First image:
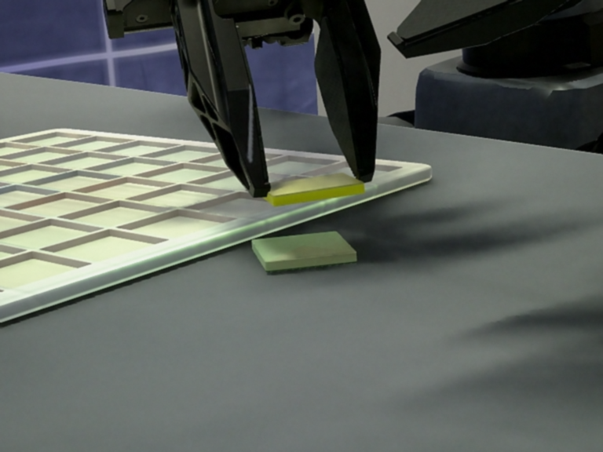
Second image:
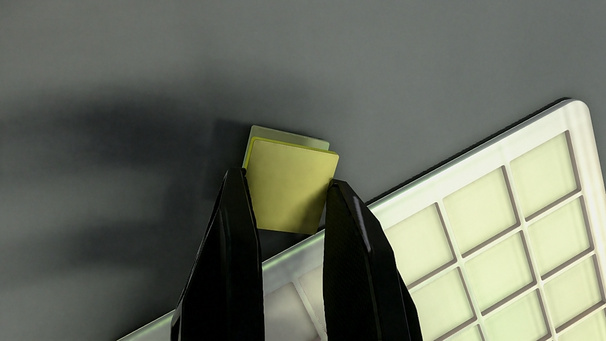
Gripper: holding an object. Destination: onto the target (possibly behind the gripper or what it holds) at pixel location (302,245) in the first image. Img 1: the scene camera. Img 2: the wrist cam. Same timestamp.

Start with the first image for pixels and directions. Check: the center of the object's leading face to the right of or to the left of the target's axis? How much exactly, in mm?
right, 3.3 mm
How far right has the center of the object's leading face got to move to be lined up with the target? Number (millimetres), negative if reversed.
-3.3
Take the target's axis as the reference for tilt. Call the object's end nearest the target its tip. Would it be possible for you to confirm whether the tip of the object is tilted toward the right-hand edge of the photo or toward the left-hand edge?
It is tilted toward the right-hand edge.
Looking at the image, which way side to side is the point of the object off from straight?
Right
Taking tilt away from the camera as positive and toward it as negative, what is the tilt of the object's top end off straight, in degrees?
+4°
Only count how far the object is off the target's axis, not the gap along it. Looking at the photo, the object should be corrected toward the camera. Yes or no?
Yes
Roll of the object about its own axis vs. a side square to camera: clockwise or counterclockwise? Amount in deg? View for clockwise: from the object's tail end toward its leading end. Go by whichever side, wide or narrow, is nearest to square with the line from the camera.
counterclockwise, 11°
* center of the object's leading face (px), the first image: (310, 194)
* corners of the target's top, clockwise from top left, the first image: (250, 239), (336, 230), (357, 252), (265, 262)
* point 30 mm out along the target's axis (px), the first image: (296, 145)
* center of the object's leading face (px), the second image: (284, 186)
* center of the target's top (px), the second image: (283, 173)
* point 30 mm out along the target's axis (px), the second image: (309, 201)
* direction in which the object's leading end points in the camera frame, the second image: [-0.30, -0.33, 0.89]
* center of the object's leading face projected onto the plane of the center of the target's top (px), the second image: (272, 173)
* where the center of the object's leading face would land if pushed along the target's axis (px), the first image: (313, 244)
